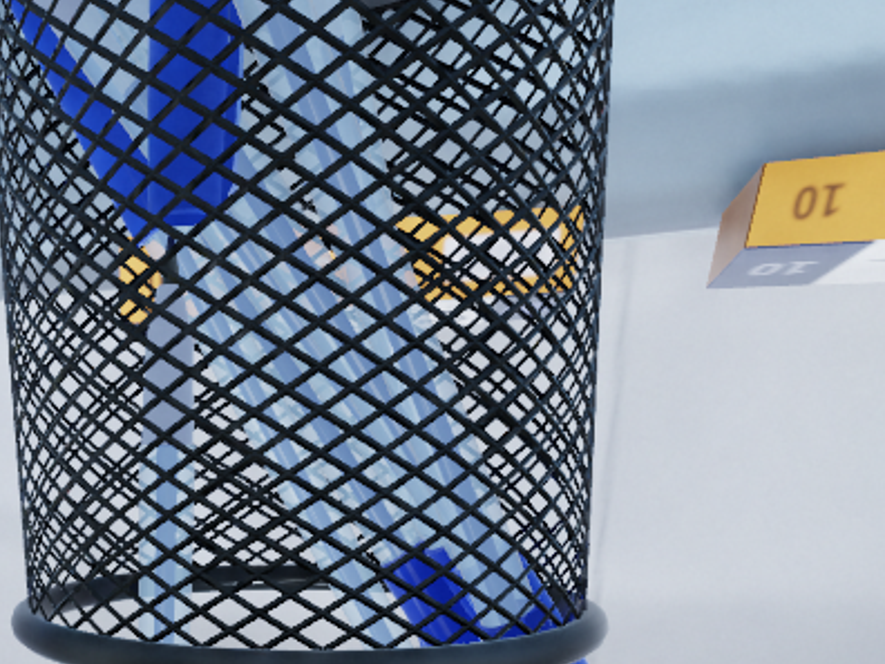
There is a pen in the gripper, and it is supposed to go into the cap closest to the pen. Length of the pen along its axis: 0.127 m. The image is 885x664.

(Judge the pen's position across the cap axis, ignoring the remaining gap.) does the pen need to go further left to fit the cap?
no
